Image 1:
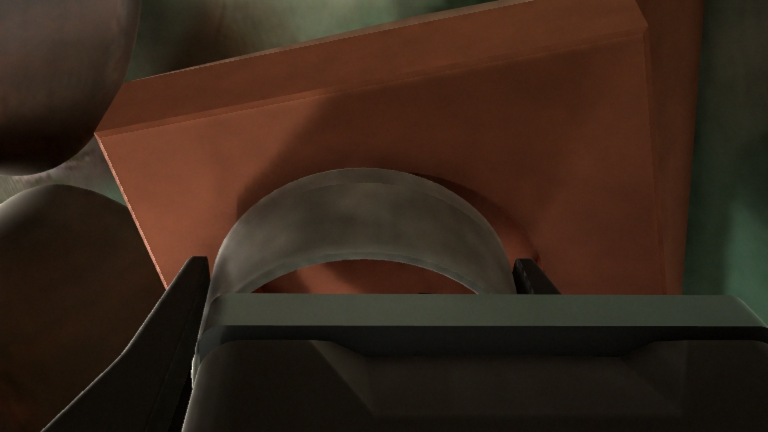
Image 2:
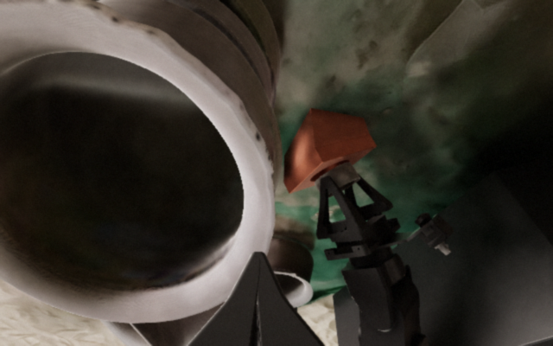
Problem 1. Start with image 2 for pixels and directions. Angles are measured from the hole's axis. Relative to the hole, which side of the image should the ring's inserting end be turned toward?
Right

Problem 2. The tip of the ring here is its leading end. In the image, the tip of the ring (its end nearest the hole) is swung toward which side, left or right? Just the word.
left

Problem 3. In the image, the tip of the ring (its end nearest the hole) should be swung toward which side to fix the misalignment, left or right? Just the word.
right

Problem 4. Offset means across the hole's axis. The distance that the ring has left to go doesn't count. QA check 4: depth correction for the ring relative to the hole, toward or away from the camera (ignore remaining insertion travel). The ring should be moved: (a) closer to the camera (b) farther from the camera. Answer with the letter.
b

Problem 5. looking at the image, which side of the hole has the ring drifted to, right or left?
right

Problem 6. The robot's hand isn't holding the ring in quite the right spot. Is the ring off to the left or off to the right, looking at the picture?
It's off to the right.

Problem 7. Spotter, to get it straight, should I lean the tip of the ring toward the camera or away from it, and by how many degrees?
Away from the camera, 2°
